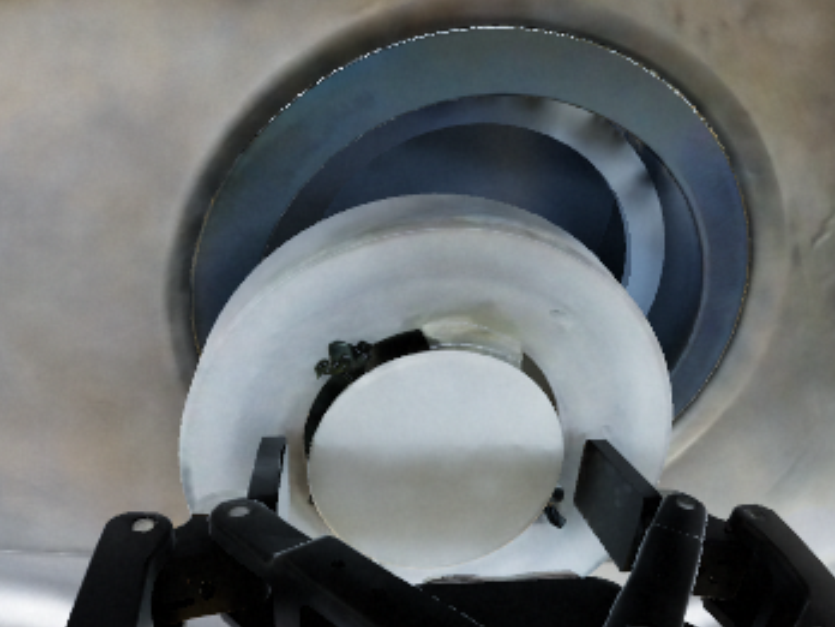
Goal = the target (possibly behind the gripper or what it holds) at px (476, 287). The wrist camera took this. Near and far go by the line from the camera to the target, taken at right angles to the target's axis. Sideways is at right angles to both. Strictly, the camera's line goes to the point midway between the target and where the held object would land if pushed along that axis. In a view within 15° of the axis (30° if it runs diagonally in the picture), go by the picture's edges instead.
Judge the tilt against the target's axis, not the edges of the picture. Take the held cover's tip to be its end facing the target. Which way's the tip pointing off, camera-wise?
Away from the camera.
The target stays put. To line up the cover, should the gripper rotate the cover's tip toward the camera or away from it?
Rotate the tip 15° toward the camera.
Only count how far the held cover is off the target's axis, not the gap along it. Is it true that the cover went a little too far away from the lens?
Yes
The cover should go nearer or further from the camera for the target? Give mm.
Nearer, 11.4 mm.
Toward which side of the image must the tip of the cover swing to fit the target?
Right
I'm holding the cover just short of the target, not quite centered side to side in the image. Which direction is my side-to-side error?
Leftward.
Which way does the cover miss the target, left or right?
left
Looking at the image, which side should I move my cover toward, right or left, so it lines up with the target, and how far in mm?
Right, 26.8 mm
